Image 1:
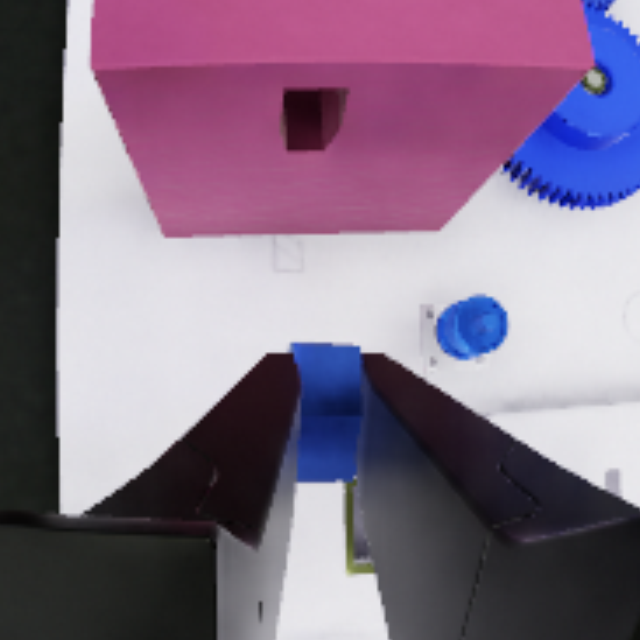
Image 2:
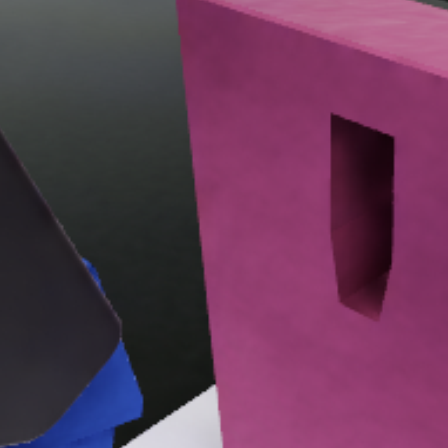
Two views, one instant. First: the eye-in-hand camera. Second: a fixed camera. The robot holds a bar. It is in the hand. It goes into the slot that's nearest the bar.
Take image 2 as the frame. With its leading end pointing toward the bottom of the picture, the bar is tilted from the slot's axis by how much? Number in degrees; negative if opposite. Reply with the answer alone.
13
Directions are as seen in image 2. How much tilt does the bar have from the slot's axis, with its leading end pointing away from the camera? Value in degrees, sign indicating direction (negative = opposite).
9
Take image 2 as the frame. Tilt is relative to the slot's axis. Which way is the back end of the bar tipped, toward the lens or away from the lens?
Toward the lens
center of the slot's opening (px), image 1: (311, 123)
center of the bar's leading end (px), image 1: (319, 339)
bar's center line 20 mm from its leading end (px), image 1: (322, 468)
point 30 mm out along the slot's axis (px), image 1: (320, 306)
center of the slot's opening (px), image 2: (361, 226)
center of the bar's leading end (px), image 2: (117, 367)
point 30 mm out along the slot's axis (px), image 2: (162, 341)
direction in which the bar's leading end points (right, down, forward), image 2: [0.59, -0.16, 0.79]
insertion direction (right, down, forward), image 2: [0.60, -0.41, 0.69]
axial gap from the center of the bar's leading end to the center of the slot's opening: 35.1 mm
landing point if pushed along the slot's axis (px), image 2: (359, 226)
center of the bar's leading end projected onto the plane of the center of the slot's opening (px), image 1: (309, 123)
